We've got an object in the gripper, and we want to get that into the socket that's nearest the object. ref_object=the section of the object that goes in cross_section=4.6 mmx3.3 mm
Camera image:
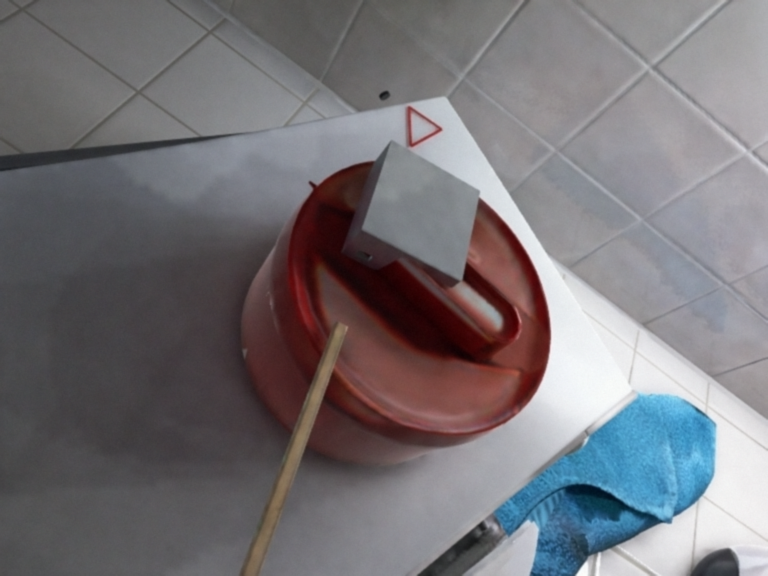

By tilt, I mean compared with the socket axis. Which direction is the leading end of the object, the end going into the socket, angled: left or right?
right
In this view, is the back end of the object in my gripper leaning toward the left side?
Yes
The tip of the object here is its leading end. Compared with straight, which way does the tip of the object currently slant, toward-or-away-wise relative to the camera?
Away from the camera
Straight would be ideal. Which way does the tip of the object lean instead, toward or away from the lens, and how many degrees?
Away from the lens, 5°
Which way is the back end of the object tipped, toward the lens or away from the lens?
Toward the lens
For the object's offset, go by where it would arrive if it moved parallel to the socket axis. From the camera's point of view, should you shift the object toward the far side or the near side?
The far side
